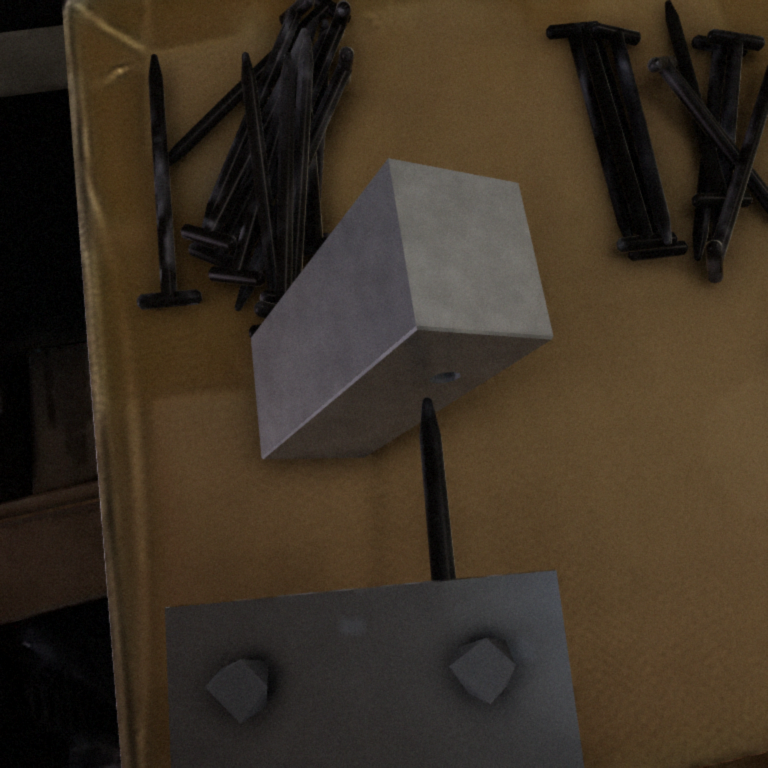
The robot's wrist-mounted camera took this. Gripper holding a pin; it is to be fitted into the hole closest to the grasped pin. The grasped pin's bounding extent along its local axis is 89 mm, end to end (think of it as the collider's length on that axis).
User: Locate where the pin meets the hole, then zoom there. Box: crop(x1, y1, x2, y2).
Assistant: crop(340, 340, 510, 510)
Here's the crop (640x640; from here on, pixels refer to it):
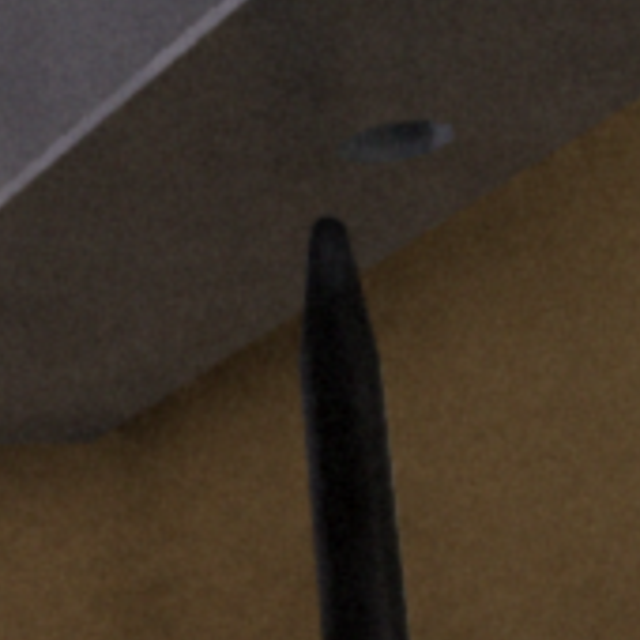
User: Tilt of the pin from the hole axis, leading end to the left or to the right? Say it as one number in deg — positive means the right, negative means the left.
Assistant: 3.6
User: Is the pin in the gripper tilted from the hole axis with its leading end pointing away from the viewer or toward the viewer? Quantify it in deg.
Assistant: away, 6.7°
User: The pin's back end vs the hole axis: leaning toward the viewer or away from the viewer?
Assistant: toward
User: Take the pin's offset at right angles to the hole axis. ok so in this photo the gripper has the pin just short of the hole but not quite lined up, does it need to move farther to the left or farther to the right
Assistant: farther to the right
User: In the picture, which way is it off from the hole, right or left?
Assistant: left
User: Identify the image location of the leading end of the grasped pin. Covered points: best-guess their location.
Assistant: (326, 218)
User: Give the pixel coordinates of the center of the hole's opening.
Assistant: (395, 142)
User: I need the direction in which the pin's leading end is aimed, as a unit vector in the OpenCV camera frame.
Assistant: [-0.06, -0.90, 0.42]
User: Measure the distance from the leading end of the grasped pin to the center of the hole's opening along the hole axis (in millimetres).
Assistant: 3.7 mm
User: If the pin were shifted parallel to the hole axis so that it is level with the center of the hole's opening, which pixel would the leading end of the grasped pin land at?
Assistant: (316, 158)
